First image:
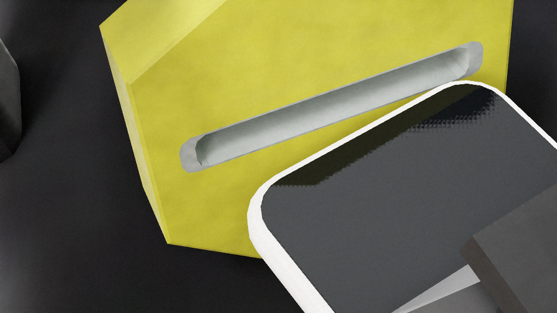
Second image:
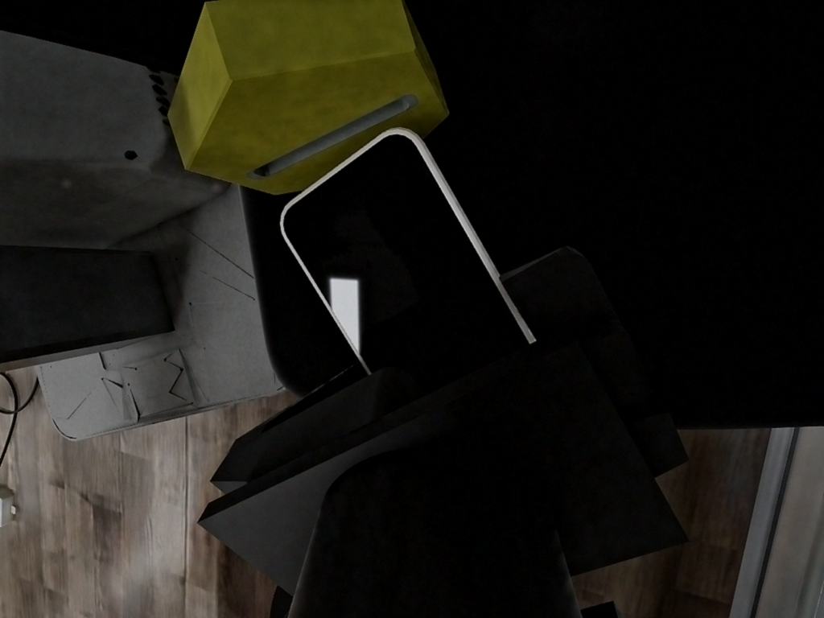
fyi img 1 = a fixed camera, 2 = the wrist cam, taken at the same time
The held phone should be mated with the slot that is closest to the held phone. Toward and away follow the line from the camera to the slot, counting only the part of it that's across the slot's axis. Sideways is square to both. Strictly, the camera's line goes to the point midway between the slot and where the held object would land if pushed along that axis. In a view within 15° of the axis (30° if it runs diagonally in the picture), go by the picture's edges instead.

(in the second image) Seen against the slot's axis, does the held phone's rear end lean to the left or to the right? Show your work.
Leading end at (336, 168)
50 mm back along its center line: (392, 263)
If it were straight, that would be at (369, 273)
The difference has a component of 25.3 px to the right
At about 2.16 px/mm, that's 25.3 / 2.16 = 11.7 mm
Its rear end leans asin(11.7 / 50) = 14° that way, so its leading end points to the left
So: right
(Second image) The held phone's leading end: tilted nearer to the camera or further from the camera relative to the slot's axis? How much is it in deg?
3 degrees nearer
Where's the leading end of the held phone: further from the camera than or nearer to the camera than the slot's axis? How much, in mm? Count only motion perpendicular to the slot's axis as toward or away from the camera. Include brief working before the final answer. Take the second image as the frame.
The second image: leading end at (336, 168), slot at (327, 141)
The first image: leading end at (356, 137), slot at (336, 105)
Let g be the gap along the axis, d the offset away from the second image's camera, and s the offset to the right in the second image
s ≈ -0.1 mm
In the second image it looks 12.0 mm out along the axis: 0.91 g + 0.42 d = 12.0
In the first image it looks -0.3 mm across the axis (right is positive): -0.67 d + 0.74 s = -0.3
Solving: g = 13.0 mm, d = 0.3 mm
So: 0.3 mm further
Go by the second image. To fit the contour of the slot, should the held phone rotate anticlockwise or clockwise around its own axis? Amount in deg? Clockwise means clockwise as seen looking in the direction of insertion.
1 degree anticlockwise
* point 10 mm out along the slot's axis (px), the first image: (351, 129)
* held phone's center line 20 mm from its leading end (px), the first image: (403, 189)
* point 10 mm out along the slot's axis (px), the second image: (334, 162)
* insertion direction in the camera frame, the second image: [-0.30, -0.95, -0.02]
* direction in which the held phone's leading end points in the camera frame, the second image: [-0.51, -0.86, -0.08]
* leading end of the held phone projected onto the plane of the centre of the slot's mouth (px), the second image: (327, 141)
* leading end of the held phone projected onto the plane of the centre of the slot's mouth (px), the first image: (335, 106)
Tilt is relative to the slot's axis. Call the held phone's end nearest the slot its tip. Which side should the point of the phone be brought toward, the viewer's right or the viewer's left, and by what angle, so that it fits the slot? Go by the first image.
The viewer's right, 8°
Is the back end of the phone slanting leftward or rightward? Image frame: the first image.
It slants rightward.
